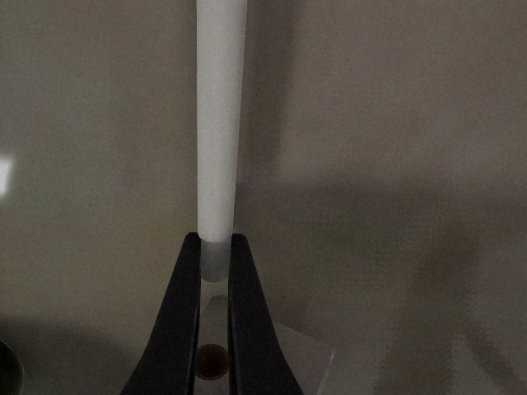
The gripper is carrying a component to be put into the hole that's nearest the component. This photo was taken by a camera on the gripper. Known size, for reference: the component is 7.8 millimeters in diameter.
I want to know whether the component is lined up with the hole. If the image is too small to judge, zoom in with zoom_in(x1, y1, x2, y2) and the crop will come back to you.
zoom_in(100, 105, 390, 395)
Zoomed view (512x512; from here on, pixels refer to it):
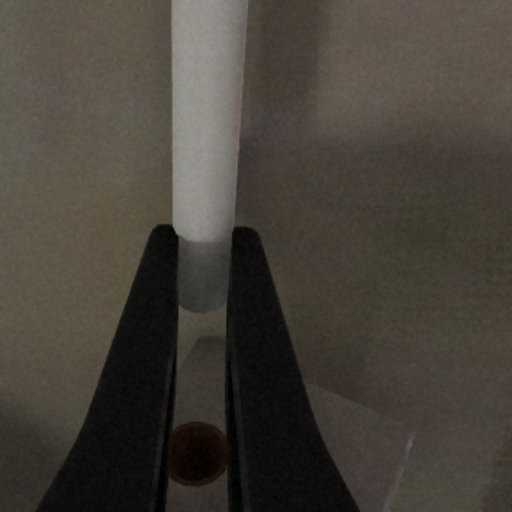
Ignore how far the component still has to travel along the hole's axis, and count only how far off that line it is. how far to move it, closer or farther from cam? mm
closer, 3.2 mm
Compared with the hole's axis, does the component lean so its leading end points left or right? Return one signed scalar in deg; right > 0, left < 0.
-1
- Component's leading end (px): (201, 293)
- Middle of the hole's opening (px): (195, 453)
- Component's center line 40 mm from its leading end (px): (208, 67)
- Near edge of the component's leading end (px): (201, 316)
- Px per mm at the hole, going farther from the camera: 5.5
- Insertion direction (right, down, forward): [-0.07, 0.72, 0.69]
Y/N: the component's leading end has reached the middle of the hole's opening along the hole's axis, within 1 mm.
No
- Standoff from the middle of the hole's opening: 38.5 mm
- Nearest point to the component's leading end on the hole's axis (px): (196, 312)
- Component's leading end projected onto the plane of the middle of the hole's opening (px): (199, 435)
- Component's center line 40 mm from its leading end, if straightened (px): (204, 66)
